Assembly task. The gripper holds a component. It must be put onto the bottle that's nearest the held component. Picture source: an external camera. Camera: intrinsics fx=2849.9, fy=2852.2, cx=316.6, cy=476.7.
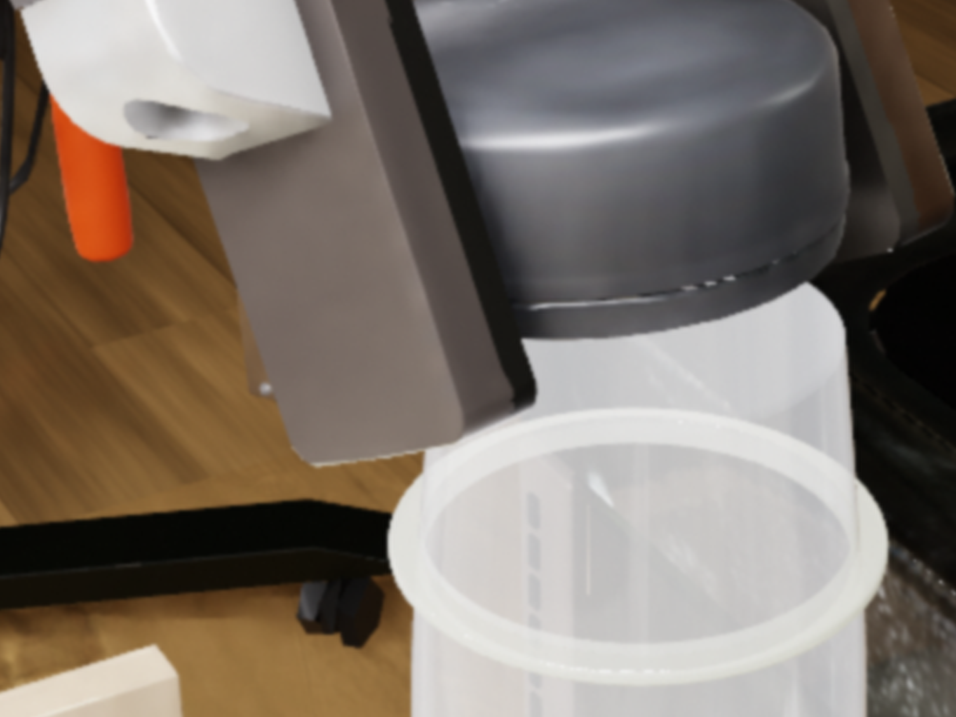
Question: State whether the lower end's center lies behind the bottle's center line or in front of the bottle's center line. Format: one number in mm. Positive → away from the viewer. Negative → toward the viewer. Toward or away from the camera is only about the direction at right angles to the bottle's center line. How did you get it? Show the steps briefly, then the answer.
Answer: Lower end at (581, 239), bottle at (638, 327)
Gap along the axis ≈ 3.9 mm
Pushed straight on, it lands at (581, 284)
Its miss has a component of 43.5 px away from the viewer
Scale that way ≈ 6.24 px/mm
Offset = 43.5 / 6.24 = 7.0 mm
So: 7.0

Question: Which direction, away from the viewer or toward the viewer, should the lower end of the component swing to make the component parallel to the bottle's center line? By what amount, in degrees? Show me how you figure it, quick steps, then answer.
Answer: Lower end at (581, 239)
10 mm back along its center line: (576, 115)
If it were straight, that would be at (579, 120)
The difference has a component of 5.2 px away from the viewer
At about 5.6 px/mm, that's 5.2 / 5.6 = 0.9 mm
Its upper end leans asin(0.9 / 10) = 5° that way, so its lower end points toward the viewer
So: away, 5 degrees

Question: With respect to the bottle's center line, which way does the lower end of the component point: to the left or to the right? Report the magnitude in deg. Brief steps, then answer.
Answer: Lower end at (581, 239)
10 mm back along its center line: (576, 115)
If it were straight, that would be at (579, 120)
The difference has a component of 3.7 px to the left
At about 13.41 px/mm, that's 3.7 / 13.41 = 0.3 mm
Its upper end leans asin(0.3 / 10) = 2° that way, so its lower end points to the right
So: right, 2 degrees
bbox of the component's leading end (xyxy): [323, 151, 842, 343]
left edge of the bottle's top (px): (431, 329)
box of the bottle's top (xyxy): [434, 234, 845, 432]
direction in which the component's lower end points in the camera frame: [0.08, 0.90, 0.44]
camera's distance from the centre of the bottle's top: 21.6 cm
